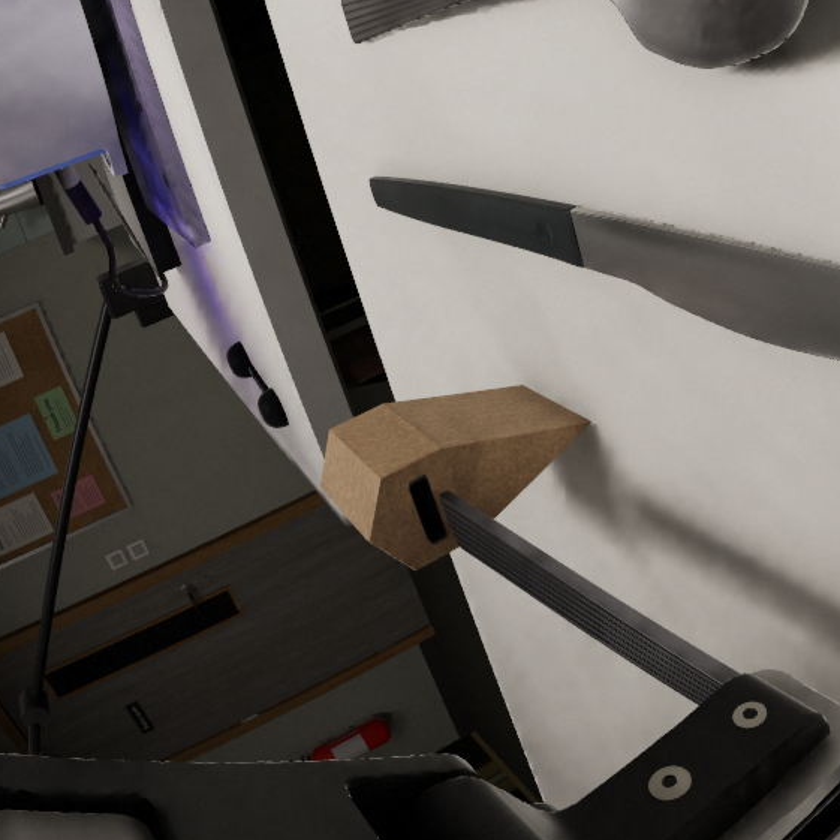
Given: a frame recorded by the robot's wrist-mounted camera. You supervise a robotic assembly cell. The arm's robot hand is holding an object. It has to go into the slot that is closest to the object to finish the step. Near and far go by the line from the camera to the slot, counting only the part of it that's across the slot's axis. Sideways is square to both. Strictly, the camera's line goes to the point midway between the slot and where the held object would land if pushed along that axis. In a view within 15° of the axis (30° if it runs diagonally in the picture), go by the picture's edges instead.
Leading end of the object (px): (451, 518)
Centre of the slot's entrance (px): (428, 511)
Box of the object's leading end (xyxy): [436, 489, 465, 544]
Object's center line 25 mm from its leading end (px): (512, 559)
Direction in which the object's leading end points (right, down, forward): [-0.51, -0.13, 0.85]
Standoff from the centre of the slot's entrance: 4 mm
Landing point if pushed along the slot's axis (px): (443, 511)
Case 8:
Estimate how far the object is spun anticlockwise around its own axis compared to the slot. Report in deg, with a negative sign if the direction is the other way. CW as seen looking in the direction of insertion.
2
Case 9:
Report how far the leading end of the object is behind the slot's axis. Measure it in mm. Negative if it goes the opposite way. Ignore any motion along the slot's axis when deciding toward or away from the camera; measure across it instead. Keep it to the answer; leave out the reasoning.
3
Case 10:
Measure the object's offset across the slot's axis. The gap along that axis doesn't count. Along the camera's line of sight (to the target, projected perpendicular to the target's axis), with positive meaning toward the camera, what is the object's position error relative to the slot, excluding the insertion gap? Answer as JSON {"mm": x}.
{"mm": -3}
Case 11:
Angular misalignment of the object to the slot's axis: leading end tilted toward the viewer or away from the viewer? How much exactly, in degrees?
Toward, 1 degree
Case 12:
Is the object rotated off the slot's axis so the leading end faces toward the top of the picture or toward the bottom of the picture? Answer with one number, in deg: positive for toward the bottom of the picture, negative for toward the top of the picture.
4
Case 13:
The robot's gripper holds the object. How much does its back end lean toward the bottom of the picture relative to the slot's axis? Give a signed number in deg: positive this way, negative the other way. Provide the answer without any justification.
-4
